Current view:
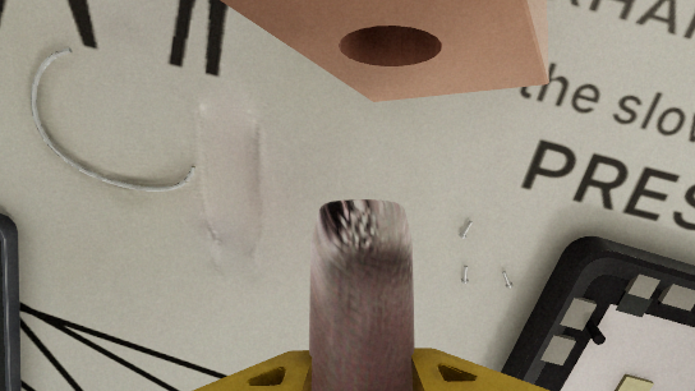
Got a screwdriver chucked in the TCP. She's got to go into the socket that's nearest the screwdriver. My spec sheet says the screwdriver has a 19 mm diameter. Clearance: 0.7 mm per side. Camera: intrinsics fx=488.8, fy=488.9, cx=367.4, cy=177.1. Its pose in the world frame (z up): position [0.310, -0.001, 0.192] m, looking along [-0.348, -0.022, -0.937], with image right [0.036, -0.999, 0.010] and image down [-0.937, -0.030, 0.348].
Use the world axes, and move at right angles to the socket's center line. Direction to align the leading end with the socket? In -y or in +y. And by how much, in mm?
4.8 mm -y
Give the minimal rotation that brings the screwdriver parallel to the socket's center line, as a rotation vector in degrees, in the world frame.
[-1, -3, -1]
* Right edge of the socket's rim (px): (441, 49)
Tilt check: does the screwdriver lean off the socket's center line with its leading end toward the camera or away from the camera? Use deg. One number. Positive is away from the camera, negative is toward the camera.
3
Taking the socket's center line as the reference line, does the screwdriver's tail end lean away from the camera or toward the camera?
Toward
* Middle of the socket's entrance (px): (390, 48)
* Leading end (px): (361, 199)
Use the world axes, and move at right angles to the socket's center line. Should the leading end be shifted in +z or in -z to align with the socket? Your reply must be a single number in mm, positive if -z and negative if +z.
0.3
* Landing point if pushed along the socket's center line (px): (366, 46)
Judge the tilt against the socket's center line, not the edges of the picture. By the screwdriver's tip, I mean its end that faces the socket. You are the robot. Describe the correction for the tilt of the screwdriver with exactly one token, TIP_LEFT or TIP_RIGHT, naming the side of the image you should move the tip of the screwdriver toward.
TIP_RIGHT
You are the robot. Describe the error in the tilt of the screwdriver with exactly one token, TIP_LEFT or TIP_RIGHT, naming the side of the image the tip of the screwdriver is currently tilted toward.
TIP_LEFT
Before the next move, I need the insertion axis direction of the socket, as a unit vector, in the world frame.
[0.88, 0.00, -0.47]
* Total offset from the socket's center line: 4.8 mm
